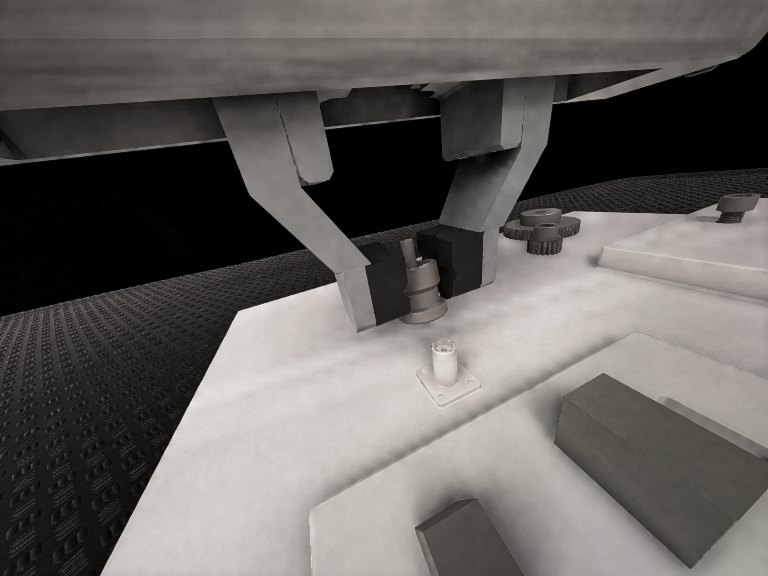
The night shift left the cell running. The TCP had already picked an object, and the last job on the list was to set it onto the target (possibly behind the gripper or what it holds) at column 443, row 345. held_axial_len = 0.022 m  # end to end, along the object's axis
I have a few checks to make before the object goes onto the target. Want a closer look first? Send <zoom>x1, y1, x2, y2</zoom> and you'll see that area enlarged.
<zoom>320, 190, 520, 390</zoom>
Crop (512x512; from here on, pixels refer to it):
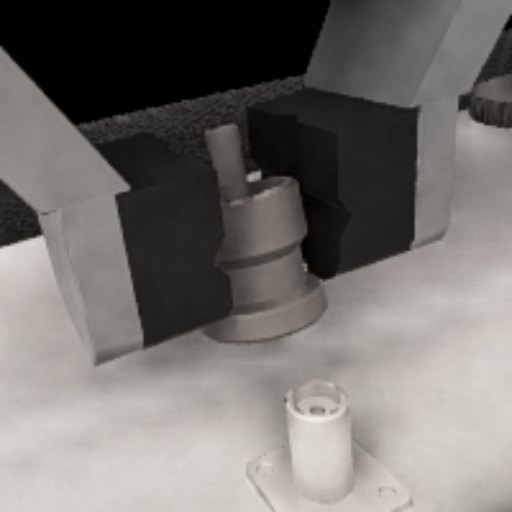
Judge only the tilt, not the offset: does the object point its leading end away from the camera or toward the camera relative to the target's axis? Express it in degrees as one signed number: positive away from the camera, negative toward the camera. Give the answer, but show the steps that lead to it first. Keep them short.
If it were straight, the object would be seen about 58° from end-on
It's seen about 70° from end-on
Its top leans 70 - 58 = 12° away from the camera, so its leading end points toward the camera
=> -12
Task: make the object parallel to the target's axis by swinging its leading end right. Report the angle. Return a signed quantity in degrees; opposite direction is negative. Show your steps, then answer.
Leading end at (263, 318)
20 mm back along its center line: (224, 147)
If it were straight, that would be at (242, 150)
The difference has a component of 19.1 px left
At about 9.61 px/mm, that's 19.1 / 9.61 = 2.0 mm
Its top leans asin(2.0 / 20) = 6° that way, so its leading end points right
=> -6
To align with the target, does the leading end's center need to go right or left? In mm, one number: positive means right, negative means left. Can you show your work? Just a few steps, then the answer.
Leading end at (263, 318), target at (316, 398)
Gap along the axis ≈ 17.1 mm
Pushed straight on, it lands at (277, 431)
Its miss has a component of 42.0 px left
Scale that way ≈ 7.78 px/mm
Offset = 42.0 / 7.78 = 5.4 mm
=> 5.4
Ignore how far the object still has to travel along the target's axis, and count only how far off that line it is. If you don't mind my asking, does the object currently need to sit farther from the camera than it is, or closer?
farther
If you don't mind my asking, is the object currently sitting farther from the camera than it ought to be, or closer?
closer
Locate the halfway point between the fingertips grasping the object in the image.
(250, 288)
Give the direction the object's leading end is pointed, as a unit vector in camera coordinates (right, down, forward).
[0.24, 0.95, 0.20]
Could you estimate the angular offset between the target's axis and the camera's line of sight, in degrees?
50
